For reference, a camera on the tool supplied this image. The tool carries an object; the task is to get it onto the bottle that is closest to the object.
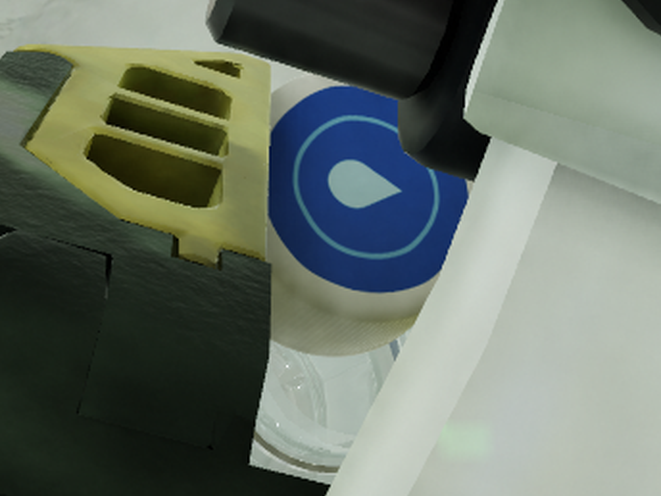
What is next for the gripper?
Swing the object's back end 5° left and 7° down in the image, pivoting on its leading end. Move the object 5.5 mm right and 12.2 mm down in the image. Then slide it straight on.
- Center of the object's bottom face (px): (324, 231)
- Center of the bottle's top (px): (361, 338)
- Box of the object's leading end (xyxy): [199, 115, 440, 357]
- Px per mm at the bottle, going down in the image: 8.3
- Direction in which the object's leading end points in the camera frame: [-0.34, 0.42, 0.84]
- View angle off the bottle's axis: 17°
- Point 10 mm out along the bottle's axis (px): (383, 327)
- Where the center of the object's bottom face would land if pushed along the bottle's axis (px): (317, 237)
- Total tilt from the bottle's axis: 9°
